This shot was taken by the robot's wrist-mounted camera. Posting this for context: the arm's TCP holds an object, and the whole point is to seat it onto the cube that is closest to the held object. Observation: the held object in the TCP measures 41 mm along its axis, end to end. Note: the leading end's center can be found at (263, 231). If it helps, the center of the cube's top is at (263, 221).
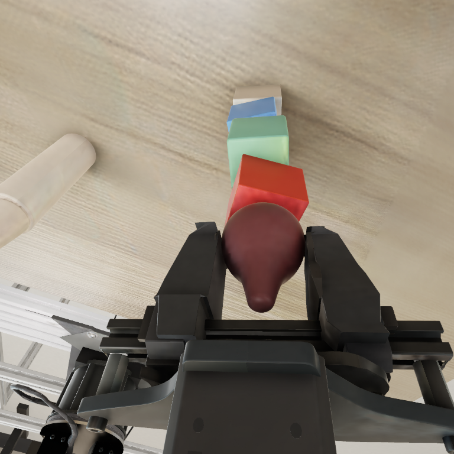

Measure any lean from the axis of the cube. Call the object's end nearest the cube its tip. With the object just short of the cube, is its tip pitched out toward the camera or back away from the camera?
Back away from the camera
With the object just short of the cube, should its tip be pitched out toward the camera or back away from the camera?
Out toward the camera
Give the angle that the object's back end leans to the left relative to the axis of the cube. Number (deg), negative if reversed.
1
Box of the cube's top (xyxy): [221, 183, 310, 254]
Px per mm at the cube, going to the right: 2.3
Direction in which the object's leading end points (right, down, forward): [0.11, -0.56, 0.82]
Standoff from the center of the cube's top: 0.68 cm
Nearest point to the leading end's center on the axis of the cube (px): (263, 231)
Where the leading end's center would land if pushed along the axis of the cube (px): (263, 221)
